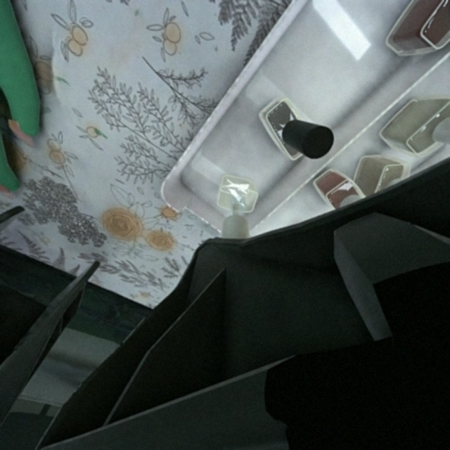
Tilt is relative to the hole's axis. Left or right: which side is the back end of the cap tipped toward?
Left
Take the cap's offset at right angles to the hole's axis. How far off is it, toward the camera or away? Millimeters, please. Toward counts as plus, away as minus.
+6 mm
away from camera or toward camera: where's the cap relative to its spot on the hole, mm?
toward camera, 6 mm
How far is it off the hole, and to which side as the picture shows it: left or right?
1 mm to the left
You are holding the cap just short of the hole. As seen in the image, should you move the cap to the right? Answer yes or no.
Yes
